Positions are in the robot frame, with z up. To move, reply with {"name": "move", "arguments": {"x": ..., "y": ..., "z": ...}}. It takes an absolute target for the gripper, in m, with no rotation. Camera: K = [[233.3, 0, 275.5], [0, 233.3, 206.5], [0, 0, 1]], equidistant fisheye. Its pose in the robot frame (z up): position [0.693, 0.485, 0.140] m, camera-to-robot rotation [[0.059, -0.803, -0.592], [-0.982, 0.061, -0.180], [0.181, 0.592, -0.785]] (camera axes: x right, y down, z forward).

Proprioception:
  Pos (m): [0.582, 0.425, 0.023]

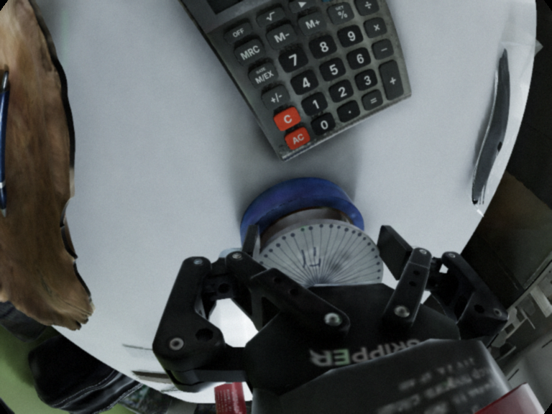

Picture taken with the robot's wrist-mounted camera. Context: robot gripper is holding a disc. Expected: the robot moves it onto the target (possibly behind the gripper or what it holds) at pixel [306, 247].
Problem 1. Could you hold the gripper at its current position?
{"name": "move", "arguments": {"x": 0.582, "y": 0.425, "z": 0.023}}
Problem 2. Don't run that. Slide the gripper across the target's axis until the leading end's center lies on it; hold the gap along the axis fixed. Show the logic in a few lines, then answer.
Now at [0.582, 0.425, 0.023]
Move by [0.015, 0.005, 0.000]
x: 0.582 + 0.015 = 0.597
y: 0.425 + 0.005 = 0.430
z: 0.023 + 0.000 = 0.023
=> {"name": "move", "arguments": {"x": 0.597, "y": 0.430, "z": 0.023}}
